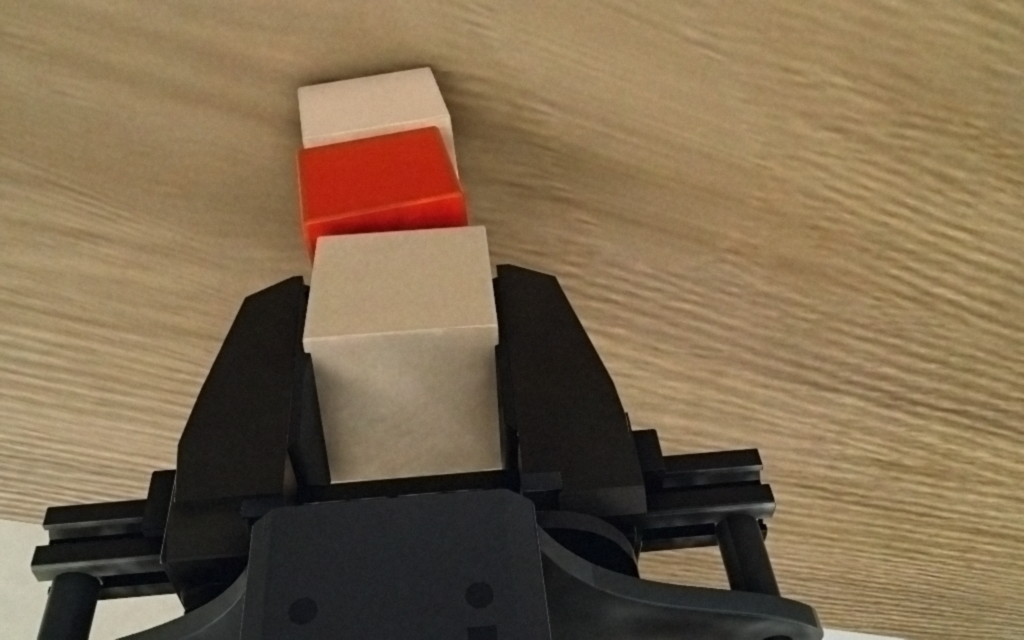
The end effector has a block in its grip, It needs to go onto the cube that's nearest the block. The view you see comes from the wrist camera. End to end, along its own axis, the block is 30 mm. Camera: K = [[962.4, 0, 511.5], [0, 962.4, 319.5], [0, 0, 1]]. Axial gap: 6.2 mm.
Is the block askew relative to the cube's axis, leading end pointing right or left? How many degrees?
right, 7°

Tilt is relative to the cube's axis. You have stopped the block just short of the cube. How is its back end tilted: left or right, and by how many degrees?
Left, 7°

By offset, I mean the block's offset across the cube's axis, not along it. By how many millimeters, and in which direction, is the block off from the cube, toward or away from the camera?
2 mm away from the camera

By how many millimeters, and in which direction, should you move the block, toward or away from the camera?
2 mm toward the camera

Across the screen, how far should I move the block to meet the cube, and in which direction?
1 mm to the left

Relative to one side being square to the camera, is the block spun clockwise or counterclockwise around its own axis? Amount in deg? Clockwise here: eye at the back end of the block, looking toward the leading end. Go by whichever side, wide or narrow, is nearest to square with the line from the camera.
counterclockwise, 5°

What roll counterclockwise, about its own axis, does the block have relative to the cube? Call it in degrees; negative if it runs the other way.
-4

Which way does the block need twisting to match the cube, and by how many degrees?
Counterclockwise, 4°

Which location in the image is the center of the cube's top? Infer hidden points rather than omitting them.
x=395, y=274

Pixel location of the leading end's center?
x=409, y=299

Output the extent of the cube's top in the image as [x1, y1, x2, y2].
[298, 191, 482, 350]

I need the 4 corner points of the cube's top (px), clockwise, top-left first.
x=298, y=222, x=465, y=191, x=482, y=320, x=331, y=350

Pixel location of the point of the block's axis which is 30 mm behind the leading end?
x=409, y=407

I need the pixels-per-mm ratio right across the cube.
5.4

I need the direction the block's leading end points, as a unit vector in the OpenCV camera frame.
[-0.09, -0.58, 0.81]

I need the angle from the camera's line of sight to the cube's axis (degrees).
33°

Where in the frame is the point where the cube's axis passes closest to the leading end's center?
x=399, y=292

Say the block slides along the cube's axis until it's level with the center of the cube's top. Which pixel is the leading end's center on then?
x=405, y=281
